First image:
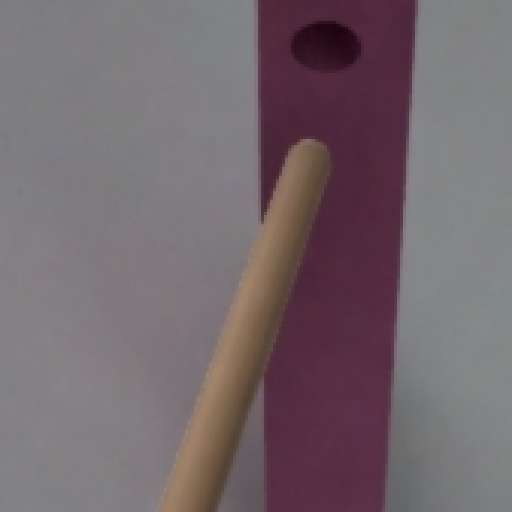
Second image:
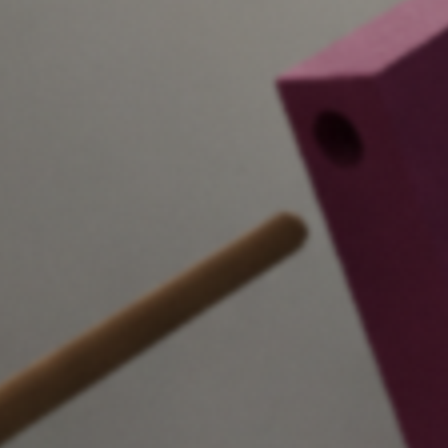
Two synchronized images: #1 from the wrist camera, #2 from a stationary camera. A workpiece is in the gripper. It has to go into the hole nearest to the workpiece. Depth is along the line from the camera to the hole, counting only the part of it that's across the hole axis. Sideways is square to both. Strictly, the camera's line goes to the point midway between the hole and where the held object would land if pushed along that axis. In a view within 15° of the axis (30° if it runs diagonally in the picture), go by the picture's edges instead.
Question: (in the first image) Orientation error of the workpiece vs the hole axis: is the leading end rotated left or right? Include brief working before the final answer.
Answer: Leading end at (314, 146)
30 mm back along its center line: (212, 439)
If it were straight, that would be at (298, 439)
The difference has a component of 86.3 px left
At about 12.87 px/mm, that's 86.3 / 12.87 = 6.7 mm
Its tail end leans asin(6.7 / 30) = 13° that way, so its leading end points right
=> Right

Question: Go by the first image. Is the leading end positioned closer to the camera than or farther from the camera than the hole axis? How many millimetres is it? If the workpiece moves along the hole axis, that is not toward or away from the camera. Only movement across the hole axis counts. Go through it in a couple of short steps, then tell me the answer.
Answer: The first image: leading end at (314, 146), hole at (326, 47)
The second image: leading end at (302, 222), hole at (338, 139)
Let g be the gap along the axis, d the offset away from the first image's camera, and s the offset to the right in the first image
s ≈ -0.5 mm
In the first image it looks 8.3 mm out along the axis: 0.72 g + 0.7 d = 8.3
In the second image it looks 4.4 mm across the axis (down is positive): 0.92 d + 0.4 s = 4.4
Solving: g = 6.7 mm, d = 5.0 mm
=> Farther, 5.0 mm

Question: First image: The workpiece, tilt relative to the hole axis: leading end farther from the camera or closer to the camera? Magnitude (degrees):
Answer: Closer, 4°

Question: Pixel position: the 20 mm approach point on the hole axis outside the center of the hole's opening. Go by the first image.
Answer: (316, 231)

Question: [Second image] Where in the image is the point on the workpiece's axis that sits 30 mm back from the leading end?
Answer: (17, 403)

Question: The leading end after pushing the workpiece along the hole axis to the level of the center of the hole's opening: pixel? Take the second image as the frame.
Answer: (350, 188)

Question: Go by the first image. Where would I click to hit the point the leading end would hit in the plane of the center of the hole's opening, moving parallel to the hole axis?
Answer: (317, 87)

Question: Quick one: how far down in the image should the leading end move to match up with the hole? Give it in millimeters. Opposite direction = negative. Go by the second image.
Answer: -4.3

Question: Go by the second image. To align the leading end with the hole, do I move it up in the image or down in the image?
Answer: Up
